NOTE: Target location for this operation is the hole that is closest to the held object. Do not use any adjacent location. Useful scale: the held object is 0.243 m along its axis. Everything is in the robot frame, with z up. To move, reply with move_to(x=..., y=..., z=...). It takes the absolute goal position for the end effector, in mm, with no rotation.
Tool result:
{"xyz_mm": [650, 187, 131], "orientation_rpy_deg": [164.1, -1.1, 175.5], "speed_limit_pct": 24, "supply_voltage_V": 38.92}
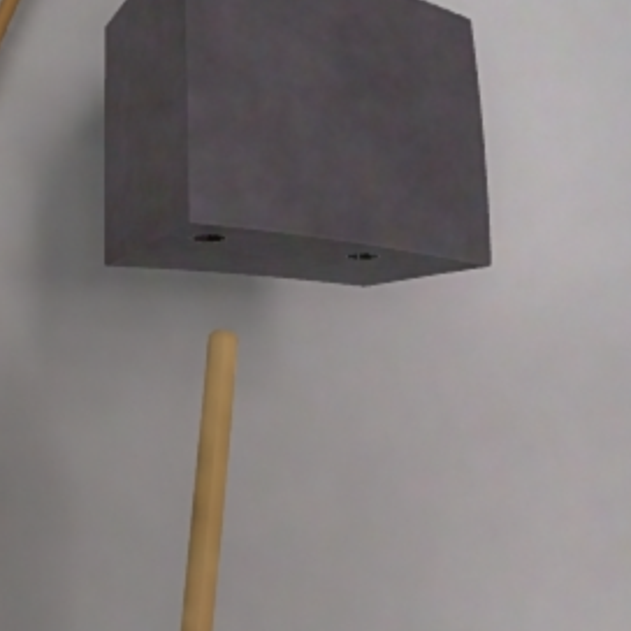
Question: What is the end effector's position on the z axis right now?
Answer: 131 mm
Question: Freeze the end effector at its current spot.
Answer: move_to(x=650, y=187, z=131)
